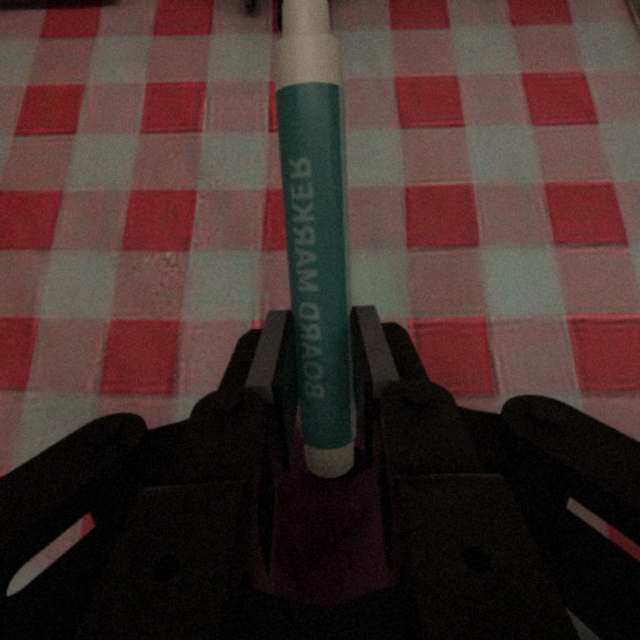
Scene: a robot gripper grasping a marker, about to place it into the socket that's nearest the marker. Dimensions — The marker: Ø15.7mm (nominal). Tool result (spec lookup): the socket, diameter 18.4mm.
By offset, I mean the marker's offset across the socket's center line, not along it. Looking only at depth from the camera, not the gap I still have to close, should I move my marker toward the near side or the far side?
Toward the far side.
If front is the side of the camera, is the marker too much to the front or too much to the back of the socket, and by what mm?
Too much to the front, 4.9 mm.
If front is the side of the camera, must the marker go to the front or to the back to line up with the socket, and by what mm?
To the back, 4.9 mm.
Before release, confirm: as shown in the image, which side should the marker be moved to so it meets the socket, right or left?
Right
